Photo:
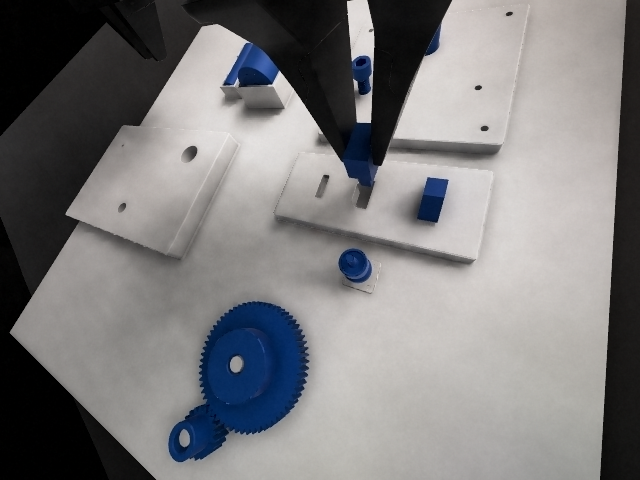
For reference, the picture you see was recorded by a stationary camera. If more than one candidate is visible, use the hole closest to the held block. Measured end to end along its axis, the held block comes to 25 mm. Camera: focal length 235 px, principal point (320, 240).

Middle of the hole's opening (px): (362, 193)
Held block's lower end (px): (368, 173)
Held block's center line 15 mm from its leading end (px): (364, 155)
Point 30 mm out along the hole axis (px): (353, 161)
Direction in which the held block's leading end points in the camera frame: [0.32, 0.33, 0.89]
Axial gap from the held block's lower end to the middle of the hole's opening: 9 mm
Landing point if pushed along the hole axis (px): (370, 182)
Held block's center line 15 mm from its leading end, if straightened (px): (365, 155)
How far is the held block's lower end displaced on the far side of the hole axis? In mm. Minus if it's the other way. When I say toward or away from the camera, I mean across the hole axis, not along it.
+6
